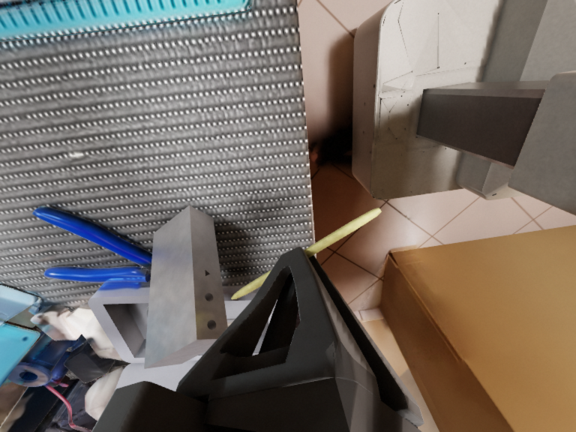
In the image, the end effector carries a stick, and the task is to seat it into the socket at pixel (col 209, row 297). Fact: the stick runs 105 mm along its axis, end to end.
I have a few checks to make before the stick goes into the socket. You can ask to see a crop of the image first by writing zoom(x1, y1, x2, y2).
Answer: zoom(190, 250, 290, 350)
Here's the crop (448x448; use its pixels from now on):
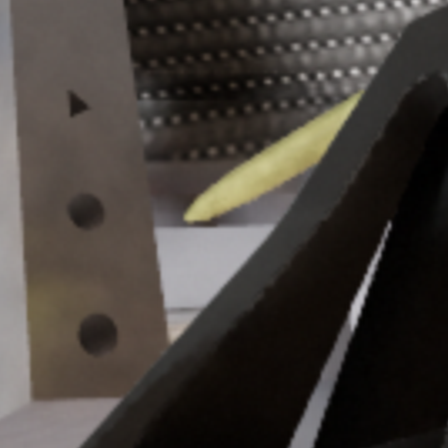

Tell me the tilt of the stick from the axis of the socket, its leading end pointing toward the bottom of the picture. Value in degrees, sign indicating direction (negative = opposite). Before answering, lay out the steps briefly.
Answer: Leading end at [188, 217]
20 mm back along its center line: [294, 153]
If it were straight, that would be at [294, 155]
The difference has a component of 1.4 px toward the top of the picture
At about 7.31 px/mm, that's 1.4 / 7.31 = 0.2 mm
Its tail end leans asin(0.2 / 20) = 1° that way, so its leading end points toward the bottom of the picture
Answer: 1

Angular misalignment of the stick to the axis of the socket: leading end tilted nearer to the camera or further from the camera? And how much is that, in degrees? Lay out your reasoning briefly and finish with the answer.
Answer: If it were straight, the stick would be seen about 53° from end-on
It's seen about 53° from end-on
Its tail end leans 53 - 53 = 0°
Answer: 0 degrees

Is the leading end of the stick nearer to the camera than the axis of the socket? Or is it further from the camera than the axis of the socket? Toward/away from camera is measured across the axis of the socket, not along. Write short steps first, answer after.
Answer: Leading end at [188, 217], socket at [86, 211]
Gap along the axis ≈ 12.9 mm
Pushed straight in, it lands at [123, 255]
Its miss has a component of 13.1 px further from the camera
Scale that way ≈ 4.96 px/mm
Offset = 13.1 / 4.96 = 2.6 mm
Answer: further

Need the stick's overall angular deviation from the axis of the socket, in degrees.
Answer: 1 degree
